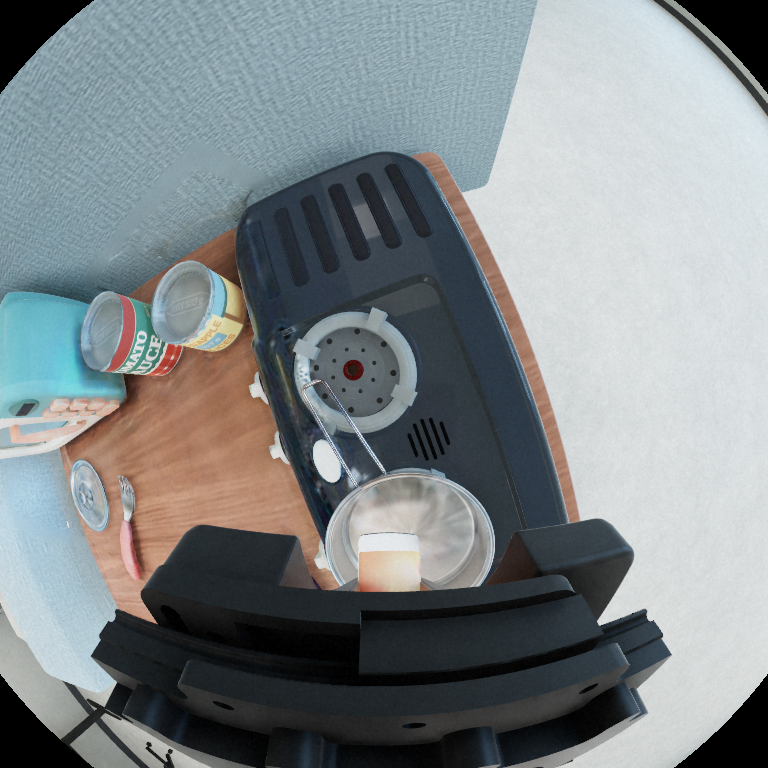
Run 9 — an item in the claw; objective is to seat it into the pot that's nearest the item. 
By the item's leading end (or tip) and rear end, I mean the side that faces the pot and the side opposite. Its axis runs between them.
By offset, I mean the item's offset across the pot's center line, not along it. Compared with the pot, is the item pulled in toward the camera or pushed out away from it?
Pushed out
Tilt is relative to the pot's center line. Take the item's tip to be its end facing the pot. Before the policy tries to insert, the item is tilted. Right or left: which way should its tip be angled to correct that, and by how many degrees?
Right, 7.7 degrees
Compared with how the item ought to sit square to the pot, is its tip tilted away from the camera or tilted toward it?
Toward it
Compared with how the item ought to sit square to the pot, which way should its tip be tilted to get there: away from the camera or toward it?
Away from the camera
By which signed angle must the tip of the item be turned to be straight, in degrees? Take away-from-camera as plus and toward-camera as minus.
+10.4°
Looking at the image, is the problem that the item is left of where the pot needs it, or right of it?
It's left of it.
